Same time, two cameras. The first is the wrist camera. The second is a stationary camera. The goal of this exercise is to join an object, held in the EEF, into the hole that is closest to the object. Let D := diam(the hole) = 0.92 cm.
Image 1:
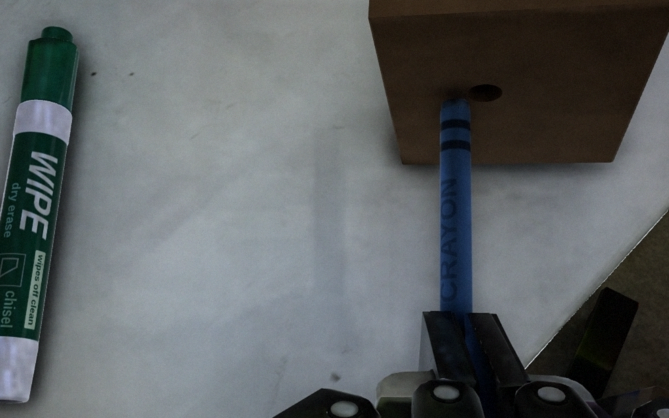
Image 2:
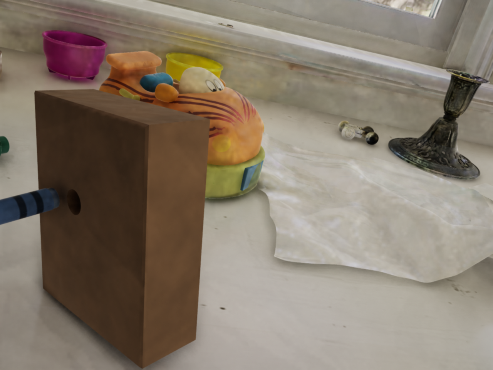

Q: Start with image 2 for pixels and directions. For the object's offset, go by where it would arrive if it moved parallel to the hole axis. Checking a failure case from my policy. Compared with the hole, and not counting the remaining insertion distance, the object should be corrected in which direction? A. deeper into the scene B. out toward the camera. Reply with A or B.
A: B

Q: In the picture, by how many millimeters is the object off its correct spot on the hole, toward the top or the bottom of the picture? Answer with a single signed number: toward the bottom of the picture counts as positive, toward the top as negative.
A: -3 mm

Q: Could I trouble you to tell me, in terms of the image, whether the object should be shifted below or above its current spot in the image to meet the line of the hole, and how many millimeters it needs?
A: Below, 3 mm

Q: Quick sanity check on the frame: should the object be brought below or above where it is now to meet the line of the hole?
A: Below

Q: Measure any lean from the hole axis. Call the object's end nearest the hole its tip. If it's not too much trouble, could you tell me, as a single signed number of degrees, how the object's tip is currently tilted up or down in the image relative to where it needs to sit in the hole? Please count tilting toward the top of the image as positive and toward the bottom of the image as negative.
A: +4°
